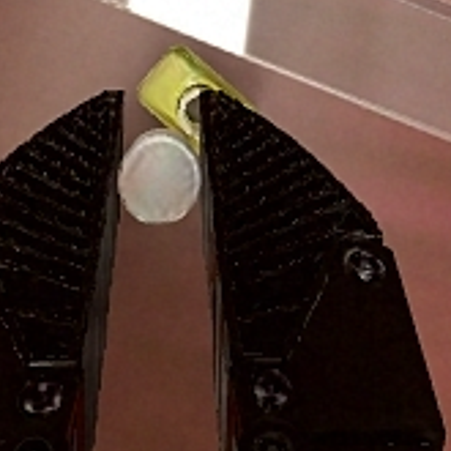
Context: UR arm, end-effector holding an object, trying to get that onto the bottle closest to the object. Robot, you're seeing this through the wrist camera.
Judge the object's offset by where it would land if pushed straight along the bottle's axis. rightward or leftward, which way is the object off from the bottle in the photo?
leftward
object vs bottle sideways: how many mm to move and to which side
9.2 mm, right
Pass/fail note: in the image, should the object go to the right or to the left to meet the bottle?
To the right
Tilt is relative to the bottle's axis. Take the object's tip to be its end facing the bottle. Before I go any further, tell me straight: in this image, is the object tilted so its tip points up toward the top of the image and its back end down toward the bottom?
No
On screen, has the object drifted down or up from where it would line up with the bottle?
Down
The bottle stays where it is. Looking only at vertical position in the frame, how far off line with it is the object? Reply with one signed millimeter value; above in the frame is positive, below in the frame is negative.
-10.0 mm
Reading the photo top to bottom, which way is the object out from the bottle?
Toward the bottom
